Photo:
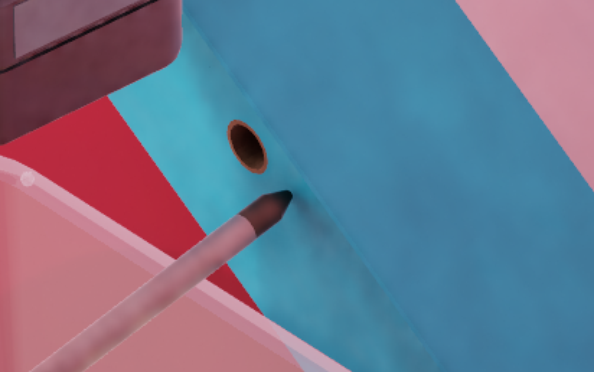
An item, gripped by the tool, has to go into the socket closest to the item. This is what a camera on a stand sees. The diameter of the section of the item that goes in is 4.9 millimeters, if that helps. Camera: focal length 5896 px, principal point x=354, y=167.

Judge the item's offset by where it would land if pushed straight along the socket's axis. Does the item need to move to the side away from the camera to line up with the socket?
Yes
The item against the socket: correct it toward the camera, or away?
away
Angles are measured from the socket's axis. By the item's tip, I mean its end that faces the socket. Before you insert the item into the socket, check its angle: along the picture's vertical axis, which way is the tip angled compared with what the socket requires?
Up
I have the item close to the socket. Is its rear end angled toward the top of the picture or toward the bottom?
Bottom
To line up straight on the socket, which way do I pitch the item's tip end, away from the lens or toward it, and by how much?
Away from the lens, 5°
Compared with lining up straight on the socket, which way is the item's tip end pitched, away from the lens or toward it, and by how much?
Toward the lens, 5°
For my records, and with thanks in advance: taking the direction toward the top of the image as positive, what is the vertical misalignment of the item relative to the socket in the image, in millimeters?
-9.2 mm
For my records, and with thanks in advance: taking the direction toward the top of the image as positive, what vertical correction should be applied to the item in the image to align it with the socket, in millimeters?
+9.2 mm
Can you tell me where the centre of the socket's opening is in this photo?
x=247, y=147
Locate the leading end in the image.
x=290, y=193
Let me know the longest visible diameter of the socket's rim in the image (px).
50
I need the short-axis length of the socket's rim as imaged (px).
25
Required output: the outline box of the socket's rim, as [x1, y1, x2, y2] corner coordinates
[230, 124, 264, 169]
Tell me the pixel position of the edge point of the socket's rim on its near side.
x=258, y=140
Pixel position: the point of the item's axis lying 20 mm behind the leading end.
x=192, y=268
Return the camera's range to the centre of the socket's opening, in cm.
88.1 cm
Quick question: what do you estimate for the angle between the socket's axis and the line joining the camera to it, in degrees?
60
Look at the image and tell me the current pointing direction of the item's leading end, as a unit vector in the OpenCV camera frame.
[0.72, -0.55, 0.43]
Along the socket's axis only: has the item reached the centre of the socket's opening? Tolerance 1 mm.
Yes
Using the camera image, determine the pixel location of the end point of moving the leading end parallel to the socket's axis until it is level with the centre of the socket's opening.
x=293, y=191
